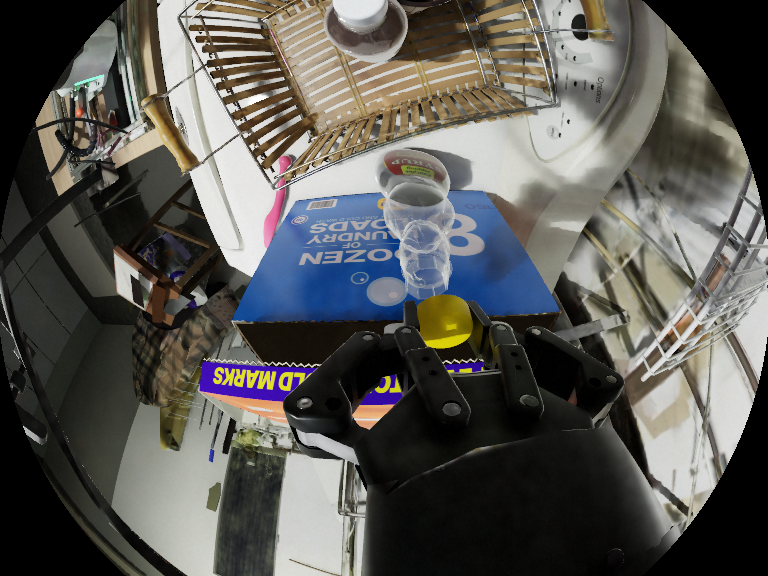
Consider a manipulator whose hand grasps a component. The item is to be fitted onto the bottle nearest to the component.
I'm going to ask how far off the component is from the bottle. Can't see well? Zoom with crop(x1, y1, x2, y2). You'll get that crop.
crop(360, 240, 480, 360)
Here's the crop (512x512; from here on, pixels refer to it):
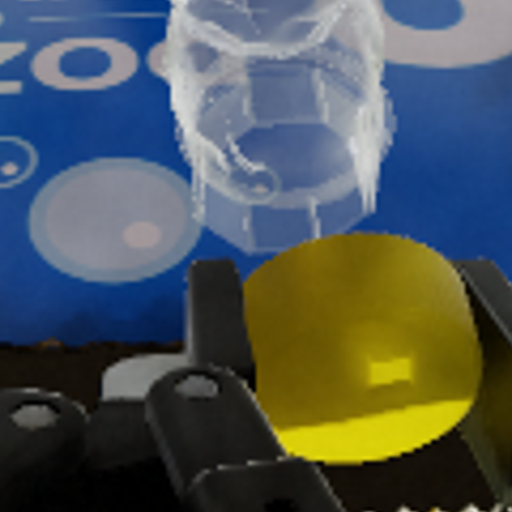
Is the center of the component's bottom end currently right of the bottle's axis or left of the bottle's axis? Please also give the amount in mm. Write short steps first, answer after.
Leading end at [348, 314], bottle at [286, 188]
Gap along the axis ≈ 19.9 mm
Pushed straight on, it lands at [332, 218]
Its miss has a component of 40.3 px right
Scale that way ≈ 6.39 px/mm
Offset = 40.3 / 6.39 = 6.3 mm
Answer: 6.3 mm right
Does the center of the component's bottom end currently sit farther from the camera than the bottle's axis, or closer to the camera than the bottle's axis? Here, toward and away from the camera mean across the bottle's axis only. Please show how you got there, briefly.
Leading end at [348, 314], bottle at [286, 188]
Gap along the axis ≈ 19.9 mm
Pushed straight on, it lands at [332, 218]
Its miss has a component of 36.8 px farther from the camera
Scale that way ≈ 4.56 px/mm
Offset = 36.8 / 4.56 = 8.1 mm
Answer: farther
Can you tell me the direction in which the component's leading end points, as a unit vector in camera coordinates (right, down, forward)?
[0.01, -0.68, 0.73]
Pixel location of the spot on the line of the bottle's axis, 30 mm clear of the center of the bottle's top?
[306, 340]
